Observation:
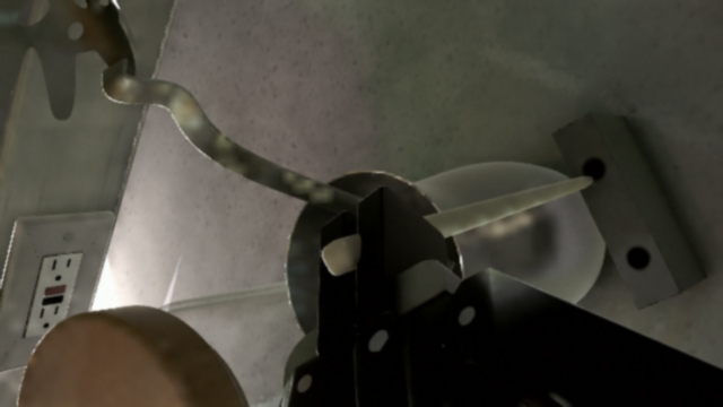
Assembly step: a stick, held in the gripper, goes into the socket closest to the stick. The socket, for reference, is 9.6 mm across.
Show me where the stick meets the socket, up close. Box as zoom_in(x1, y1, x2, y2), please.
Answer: zoom_in(520, 120, 640, 240)
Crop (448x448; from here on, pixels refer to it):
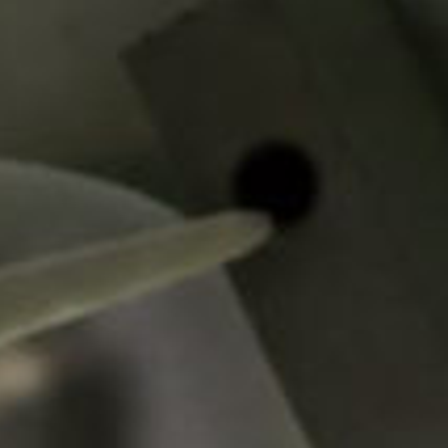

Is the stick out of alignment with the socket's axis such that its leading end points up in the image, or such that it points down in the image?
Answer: up

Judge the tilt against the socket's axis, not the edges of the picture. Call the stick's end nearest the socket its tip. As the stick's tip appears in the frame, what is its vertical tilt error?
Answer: Tip tilted up
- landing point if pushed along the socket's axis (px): x=269, y=224

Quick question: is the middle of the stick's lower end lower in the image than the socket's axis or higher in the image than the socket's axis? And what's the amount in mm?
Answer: lower, 4.7 mm
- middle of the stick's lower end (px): x=263, y=224
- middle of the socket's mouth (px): x=275, y=184

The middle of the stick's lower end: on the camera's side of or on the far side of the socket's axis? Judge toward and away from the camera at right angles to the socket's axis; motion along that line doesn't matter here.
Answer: far side
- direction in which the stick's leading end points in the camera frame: [0.47, -0.09, 0.88]

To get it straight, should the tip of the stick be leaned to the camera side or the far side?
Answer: Lean it 7° to the camera side.

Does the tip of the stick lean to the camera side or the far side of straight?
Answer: It leans to the far side, by 7°.
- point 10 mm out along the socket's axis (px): x=247, y=186
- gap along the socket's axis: 2.3 mm
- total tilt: 7 degrees
